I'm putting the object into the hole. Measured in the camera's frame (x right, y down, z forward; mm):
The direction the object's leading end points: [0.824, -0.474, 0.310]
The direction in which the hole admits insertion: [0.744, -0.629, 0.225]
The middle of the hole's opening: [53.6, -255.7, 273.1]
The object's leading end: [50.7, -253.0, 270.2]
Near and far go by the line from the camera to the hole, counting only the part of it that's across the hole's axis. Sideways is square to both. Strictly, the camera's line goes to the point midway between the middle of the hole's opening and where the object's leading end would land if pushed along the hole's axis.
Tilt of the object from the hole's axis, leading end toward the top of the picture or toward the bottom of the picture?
down
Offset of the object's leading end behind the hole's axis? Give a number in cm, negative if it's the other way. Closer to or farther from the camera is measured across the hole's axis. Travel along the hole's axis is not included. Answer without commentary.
-0.17
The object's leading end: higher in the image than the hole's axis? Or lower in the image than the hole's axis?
higher
